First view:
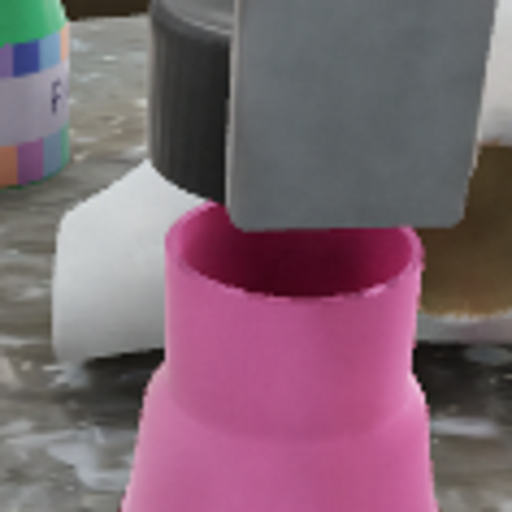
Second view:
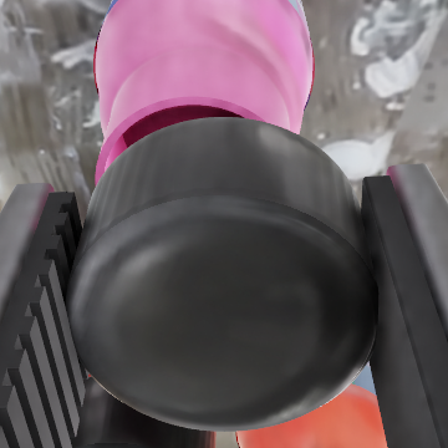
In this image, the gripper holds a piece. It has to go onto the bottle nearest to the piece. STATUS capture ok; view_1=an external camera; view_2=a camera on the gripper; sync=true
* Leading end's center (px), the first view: (311, 150)
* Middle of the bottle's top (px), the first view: (294, 242)
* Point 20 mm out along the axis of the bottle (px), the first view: (305, 68)
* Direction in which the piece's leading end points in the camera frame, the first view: [-0.10, 0.78, 0.62]
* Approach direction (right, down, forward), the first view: [-0.11, 0.78, 0.61]
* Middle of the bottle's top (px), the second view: (195, 187)
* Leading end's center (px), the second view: (223, 237)
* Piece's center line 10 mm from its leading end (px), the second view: (222, 288)
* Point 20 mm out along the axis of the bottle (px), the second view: (188, 281)
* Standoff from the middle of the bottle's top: 9.3 mm
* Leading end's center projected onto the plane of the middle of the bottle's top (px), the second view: (224, 197)
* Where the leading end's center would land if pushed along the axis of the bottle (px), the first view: (306, 226)

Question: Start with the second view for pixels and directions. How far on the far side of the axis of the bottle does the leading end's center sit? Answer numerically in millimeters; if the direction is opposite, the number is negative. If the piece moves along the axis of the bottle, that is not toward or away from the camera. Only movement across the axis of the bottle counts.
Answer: 1.5

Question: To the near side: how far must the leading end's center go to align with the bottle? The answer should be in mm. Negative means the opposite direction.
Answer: 1.5
